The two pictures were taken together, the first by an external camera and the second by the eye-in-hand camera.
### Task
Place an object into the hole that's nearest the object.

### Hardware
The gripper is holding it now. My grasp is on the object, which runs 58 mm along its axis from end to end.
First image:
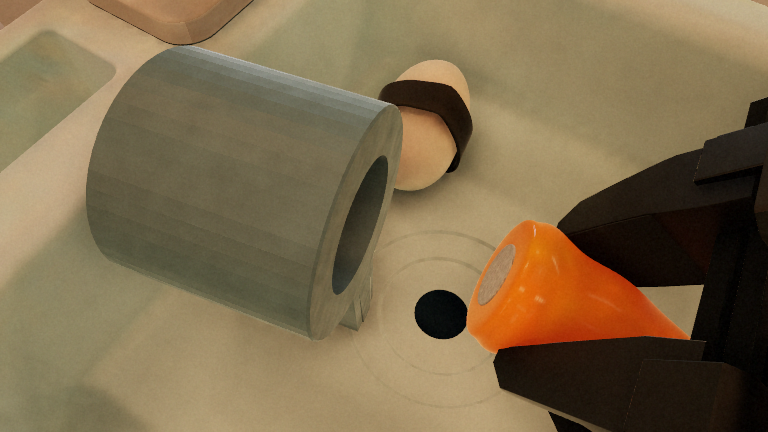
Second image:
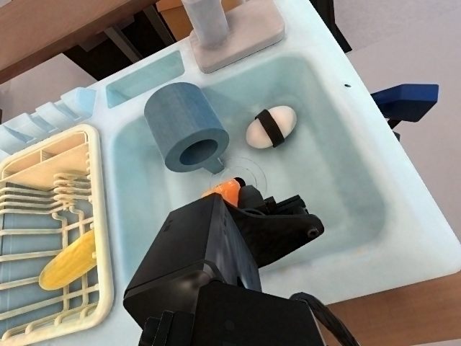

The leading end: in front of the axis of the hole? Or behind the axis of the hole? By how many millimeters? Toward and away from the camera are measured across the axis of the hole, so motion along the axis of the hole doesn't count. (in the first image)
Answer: behind, 2.0 mm
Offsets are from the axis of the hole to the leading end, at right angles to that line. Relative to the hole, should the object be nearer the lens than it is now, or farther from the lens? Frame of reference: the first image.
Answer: Nearer
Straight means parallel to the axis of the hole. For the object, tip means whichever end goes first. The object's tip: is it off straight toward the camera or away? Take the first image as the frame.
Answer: Toward, by 12.9°.
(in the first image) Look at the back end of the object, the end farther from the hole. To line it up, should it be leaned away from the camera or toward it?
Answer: Toward it
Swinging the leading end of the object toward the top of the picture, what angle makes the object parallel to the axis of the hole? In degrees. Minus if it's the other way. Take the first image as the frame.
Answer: -9.7
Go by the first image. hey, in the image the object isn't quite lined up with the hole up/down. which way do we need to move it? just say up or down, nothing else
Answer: up
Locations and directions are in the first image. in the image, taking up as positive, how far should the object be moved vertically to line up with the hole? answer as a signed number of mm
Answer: +0.8 mm
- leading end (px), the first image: [495, 273]
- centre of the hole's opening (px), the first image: [362, 225]
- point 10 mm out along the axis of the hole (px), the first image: [401, 238]
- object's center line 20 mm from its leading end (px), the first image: [569, 314]
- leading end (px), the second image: [217, 186]
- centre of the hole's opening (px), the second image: [199, 153]
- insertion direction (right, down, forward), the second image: [-0.46, -0.82, 0.34]
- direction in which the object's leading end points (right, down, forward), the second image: [-0.47, -0.88, 0.07]
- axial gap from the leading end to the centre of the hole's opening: 33.1 mm
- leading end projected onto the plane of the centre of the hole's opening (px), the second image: [200, 153]
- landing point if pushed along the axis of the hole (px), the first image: [362, 228]
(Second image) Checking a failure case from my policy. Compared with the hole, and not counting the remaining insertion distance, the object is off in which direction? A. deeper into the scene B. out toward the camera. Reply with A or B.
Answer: A
